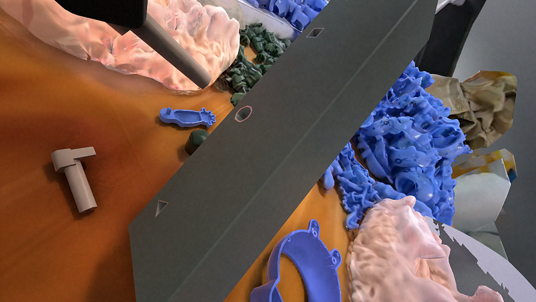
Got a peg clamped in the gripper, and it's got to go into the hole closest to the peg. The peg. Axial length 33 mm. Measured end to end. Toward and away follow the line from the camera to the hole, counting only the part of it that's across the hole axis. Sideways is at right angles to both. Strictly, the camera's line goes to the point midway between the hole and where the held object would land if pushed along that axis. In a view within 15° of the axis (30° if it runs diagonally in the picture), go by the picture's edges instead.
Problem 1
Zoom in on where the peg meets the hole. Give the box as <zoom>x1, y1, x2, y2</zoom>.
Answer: <zoom>100, 0, 270, 170</zoom>
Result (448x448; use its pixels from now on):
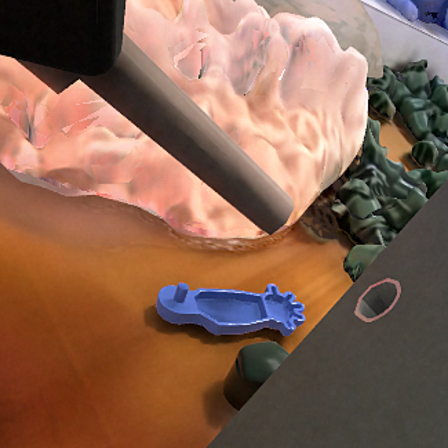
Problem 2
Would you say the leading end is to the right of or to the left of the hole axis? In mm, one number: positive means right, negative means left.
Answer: -2.9
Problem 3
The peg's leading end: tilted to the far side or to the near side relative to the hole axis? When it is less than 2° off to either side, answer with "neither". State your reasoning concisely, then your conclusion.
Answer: If it were straight, the peg would be seen about 71° from end-on
It's seen about 65° from end-on
Its back end leans 71 - 65 = 6° to the near side, so its leading end points to the far side
Answer: Far side
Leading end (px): [277, 216]
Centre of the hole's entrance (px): [377, 299]
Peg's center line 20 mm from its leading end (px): [130, 82]
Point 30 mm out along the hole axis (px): [240, 142]
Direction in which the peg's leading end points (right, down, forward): [0.47, 0.37, 0.80]
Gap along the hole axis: 20.9 mm
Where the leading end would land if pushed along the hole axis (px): [365, 311]
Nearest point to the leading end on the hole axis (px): [292, 201]
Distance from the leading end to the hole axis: 2.9 mm
